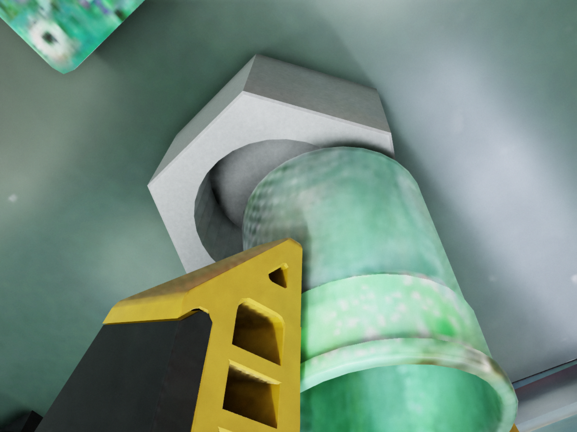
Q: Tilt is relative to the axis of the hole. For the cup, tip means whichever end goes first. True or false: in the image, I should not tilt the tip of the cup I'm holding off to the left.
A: True
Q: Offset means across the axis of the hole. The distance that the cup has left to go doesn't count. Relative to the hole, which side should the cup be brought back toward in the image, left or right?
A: Left
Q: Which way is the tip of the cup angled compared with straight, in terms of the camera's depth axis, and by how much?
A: Toward the camera, 7°
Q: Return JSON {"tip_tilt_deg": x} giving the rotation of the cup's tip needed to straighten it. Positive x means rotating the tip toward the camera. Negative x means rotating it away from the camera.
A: {"tip_tilt_deg": -7}
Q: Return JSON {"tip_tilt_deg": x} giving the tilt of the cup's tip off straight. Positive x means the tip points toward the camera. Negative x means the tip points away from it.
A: {"tip_tilt_deg": 7}
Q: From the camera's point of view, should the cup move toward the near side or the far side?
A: Toward the far side.
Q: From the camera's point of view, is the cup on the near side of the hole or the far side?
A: The near side.
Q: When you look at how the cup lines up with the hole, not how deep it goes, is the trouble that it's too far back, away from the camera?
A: No
